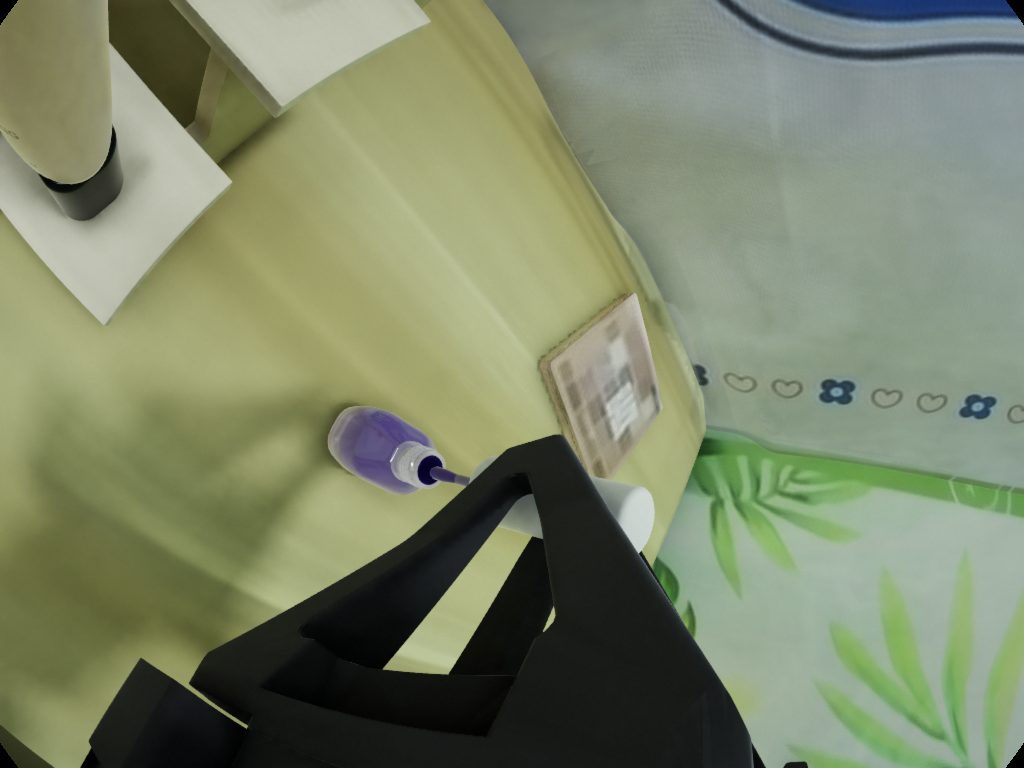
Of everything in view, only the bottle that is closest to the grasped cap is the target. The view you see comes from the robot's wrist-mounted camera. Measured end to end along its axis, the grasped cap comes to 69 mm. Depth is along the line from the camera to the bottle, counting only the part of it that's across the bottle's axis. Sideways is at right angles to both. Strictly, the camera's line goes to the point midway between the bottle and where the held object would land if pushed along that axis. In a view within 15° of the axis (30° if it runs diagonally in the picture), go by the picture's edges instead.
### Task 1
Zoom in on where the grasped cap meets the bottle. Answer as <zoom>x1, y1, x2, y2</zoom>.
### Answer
<zoom>390, 410, 490, 510</zoom>
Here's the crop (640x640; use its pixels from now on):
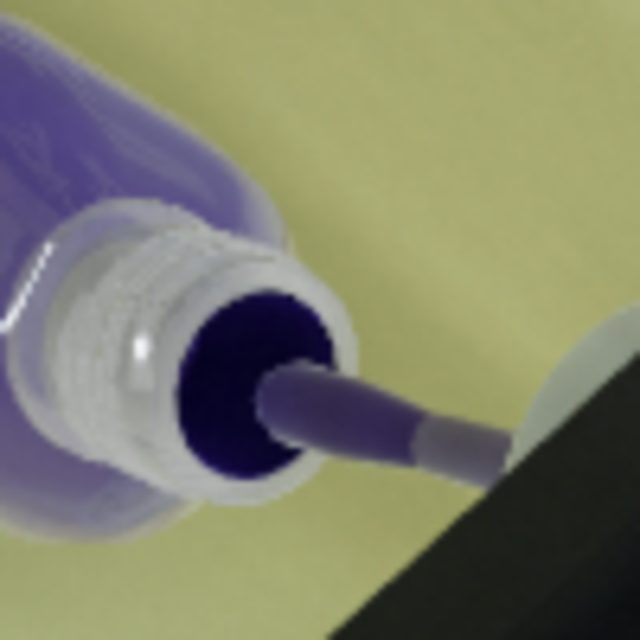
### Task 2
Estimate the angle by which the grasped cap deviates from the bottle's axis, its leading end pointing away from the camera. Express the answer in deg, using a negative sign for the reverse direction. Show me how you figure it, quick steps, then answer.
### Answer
Leading end at (280, 398)
10 mm back along its center line: (404, 434)
If it were straight, that would be at (406, 450)
The difference has a component of 8.1 px towards the camera
At about 17.63 px/mm, that's 8.1 / 17.63 = 0.5 mm
Its rear end leans asin(0.5 / 10) = 3° that way, so its leading end points away from the camera
Answer: 3
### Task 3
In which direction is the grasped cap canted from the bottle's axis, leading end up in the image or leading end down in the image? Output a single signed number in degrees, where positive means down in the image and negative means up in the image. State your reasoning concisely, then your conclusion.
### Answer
Leading end at (280, 398)
10 mm back along its center line: (404, 434)
If it were straight, that would be at (406, 450)
The difference has a component of 13.6 px up in the image
At about 22.6 px/mm, that's 13.6 / 22.6 = 0.6 mm
Its rear end leans asin(0.6 / 10) = 3° that way, so its leading end points down in the image
Answer: 3
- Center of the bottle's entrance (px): (259, 386)
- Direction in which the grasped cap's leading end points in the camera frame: [-0.68, 0.00, 0.73]
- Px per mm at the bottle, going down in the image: 20.9
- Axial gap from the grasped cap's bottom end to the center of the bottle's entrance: 2.1 mm
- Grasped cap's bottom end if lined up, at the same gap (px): (284, 396)
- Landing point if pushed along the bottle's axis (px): (255, 388)
